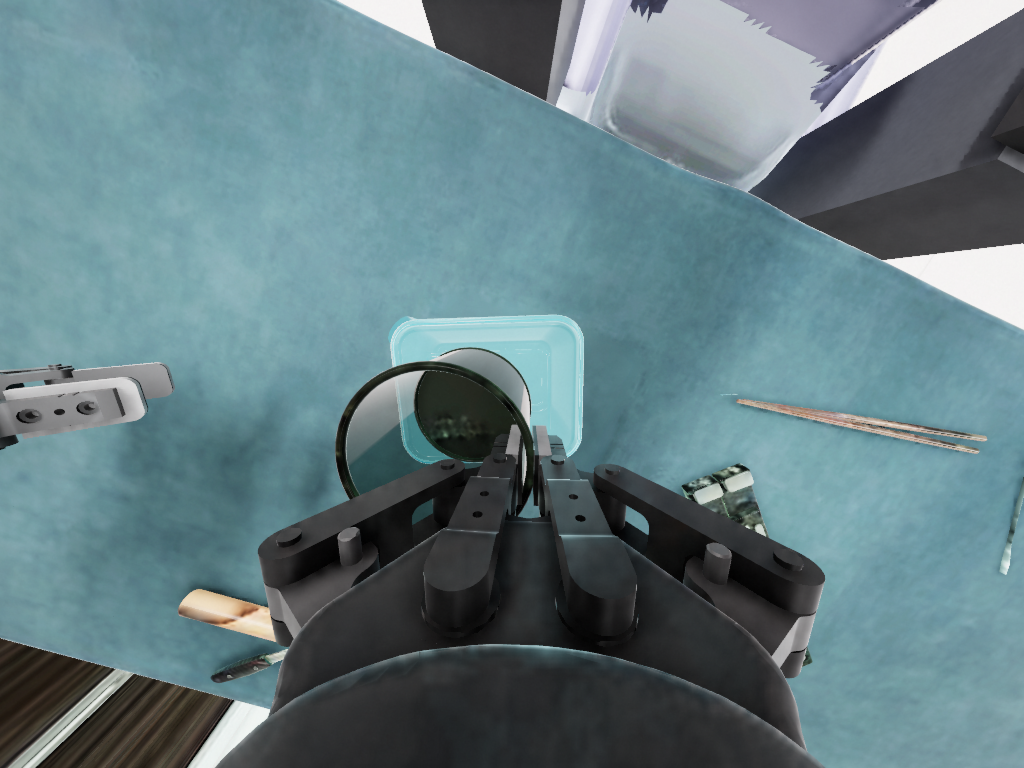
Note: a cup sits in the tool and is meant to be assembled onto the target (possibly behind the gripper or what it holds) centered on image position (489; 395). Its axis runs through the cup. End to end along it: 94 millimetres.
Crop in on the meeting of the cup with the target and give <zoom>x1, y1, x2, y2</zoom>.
<zoom>370, 290, 630, 550</zoom>
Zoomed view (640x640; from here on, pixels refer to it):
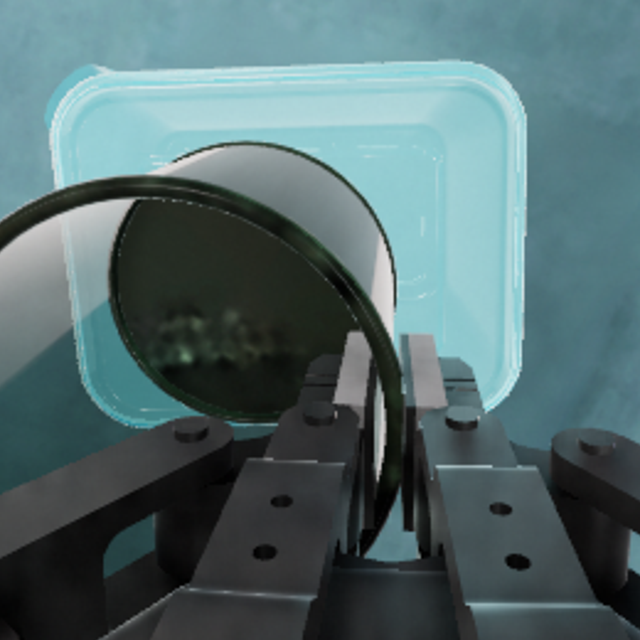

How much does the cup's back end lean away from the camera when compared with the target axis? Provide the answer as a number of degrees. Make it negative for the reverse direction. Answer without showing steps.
-1.4

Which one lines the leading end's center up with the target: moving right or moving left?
Right

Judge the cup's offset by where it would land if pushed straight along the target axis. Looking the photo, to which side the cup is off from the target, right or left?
Left

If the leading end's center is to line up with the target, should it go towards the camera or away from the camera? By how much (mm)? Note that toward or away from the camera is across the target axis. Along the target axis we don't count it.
7.6 mm towards

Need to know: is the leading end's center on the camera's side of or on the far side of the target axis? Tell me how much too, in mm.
7.6 mm to the far side

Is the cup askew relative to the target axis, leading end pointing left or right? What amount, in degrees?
4.0° right
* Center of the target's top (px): (294, 260)
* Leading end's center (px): (252, 285)
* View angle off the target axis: 16.9°
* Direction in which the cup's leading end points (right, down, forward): [0.06, -0.20, 0.98]
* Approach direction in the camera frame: [0.01, -0.25, 0.97]
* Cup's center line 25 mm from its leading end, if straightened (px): (240, 314)
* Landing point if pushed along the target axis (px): (257, 272)
